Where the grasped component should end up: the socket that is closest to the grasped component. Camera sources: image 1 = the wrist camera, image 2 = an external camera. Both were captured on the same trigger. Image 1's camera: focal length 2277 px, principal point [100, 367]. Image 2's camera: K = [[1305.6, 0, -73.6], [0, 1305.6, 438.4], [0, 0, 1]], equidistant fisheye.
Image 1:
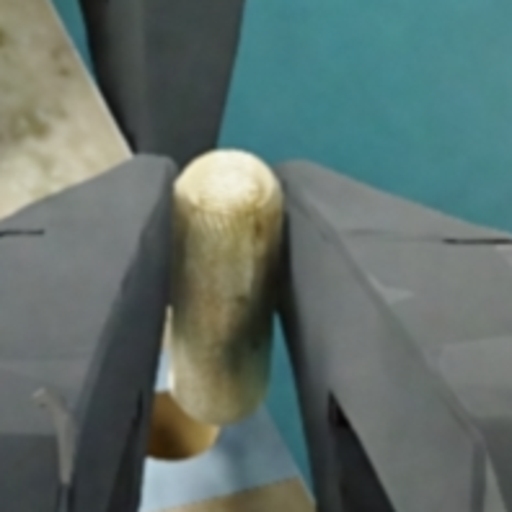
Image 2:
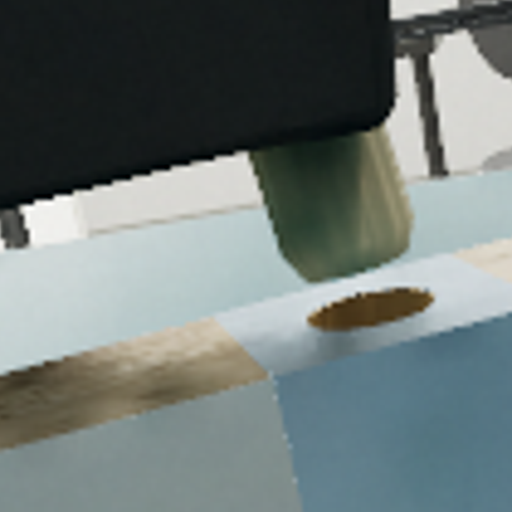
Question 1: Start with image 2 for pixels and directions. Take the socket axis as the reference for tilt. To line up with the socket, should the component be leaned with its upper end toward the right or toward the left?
Its upper end should be leaned toward the right.

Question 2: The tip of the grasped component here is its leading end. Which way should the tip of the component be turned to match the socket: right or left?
Left

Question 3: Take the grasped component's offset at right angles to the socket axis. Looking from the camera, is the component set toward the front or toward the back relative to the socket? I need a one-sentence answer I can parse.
It is set toward the front.

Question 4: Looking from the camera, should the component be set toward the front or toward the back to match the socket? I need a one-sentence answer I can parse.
It should be set toward the back.
